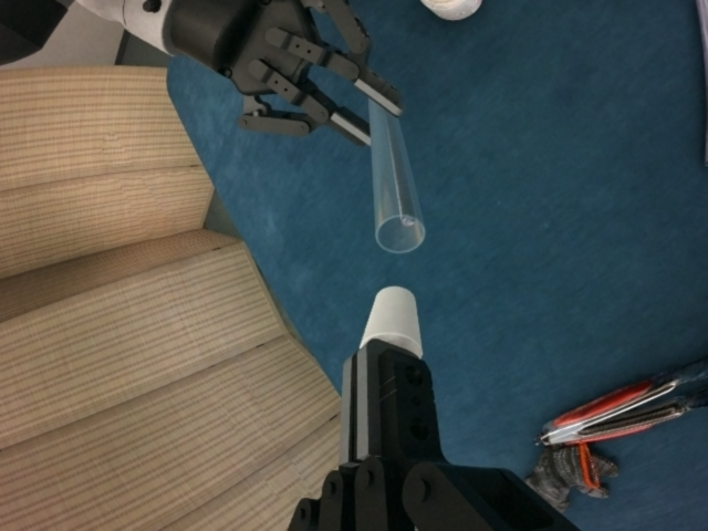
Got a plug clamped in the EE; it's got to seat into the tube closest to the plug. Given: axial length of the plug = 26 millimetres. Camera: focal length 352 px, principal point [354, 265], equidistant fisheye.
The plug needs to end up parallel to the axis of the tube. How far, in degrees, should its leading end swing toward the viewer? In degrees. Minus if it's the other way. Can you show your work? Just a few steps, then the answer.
If it were straight, the plug would be seen about 50° from end-on
It's seen about 44° from end-on
Its tail end leans 50 - 44 = 6° toward the viewer, so its leading end points away from the viewer
So: 6
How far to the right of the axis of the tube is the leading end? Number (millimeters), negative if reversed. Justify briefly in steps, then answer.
Leading end at [395, 299], tube at [400, 235]
Gap along the axis ≈ 27.4 mm
Pushed straight in, it lands at [391, 251]
Its miss has a component of 10.7 px to the left
Scale that way ≈ 2.34 px/mm
Offset = 10.7 / 2.34 = 4.6 mm
So: -4.6
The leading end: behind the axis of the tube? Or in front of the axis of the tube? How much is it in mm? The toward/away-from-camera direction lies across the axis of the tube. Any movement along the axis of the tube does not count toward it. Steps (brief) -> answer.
Leading end at [395, 299], tube at [400, 235]
Gap along the axis ≈ 27.4 mm
Pushed straight in, it lands at [391, 251]
Its miss has a component of 15.2 px away from the viewer
Scale that way ≈ 1.77 px/mm
Offset = 15.2 / 1.77 = 8.6 mm
So: behind, 8.6 mm
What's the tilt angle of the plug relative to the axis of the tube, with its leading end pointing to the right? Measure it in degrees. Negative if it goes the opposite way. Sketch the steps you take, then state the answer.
Leading end at [395, 299]
20 mm back along its center line: [391, 340]
If it were straight, that would be at [398, 344]
The difference has a component of 6.4 px to the left
At about 2.91 px/mm, that's 6.4 / 2.91 = 2.2 mm
Its tail end leans asin(2.2 / 20) = 6° that way, so its leading end points to the right
So: 6
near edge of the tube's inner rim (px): [398, 217]
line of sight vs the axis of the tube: 40 deg
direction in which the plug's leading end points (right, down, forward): [0.15, -0.62, 0.77]
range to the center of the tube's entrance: 14.8 cm
